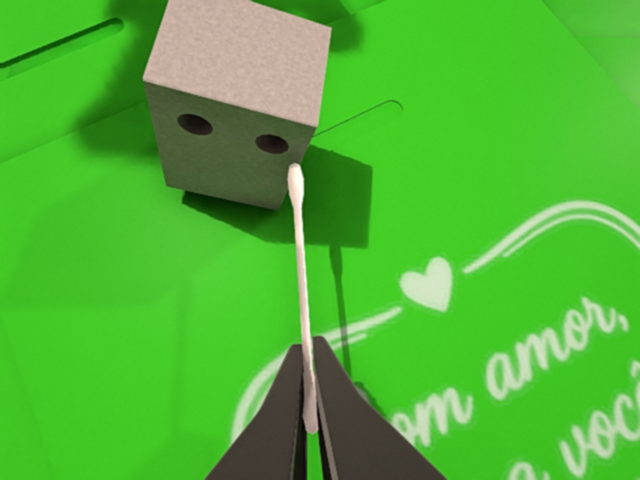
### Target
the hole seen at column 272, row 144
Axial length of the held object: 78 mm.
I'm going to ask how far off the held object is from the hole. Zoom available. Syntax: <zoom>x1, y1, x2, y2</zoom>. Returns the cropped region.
<zoom>240, 90, 410, 260</zoom>
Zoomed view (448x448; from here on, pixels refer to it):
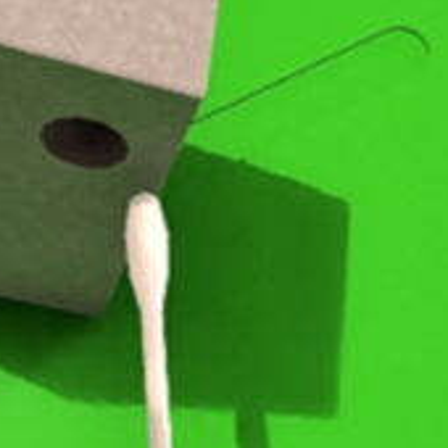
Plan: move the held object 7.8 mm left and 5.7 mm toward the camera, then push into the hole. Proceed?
Not yet. Swing the held object's back end 11.2 deg left, pivoting on its leading end. Then make that move, and guide it straight in.
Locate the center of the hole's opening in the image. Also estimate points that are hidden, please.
x=84, y=143
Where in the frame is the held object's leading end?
x=143, y=192
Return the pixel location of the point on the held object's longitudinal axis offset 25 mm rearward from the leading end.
x=156, y=387
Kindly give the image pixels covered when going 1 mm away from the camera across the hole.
4.7
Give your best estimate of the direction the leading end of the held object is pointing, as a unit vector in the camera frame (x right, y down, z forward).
[-0.08, -0.94, 0.32]
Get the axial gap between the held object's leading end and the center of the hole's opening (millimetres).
1.5 mm
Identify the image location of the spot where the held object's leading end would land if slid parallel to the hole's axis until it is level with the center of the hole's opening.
x=145, y=181
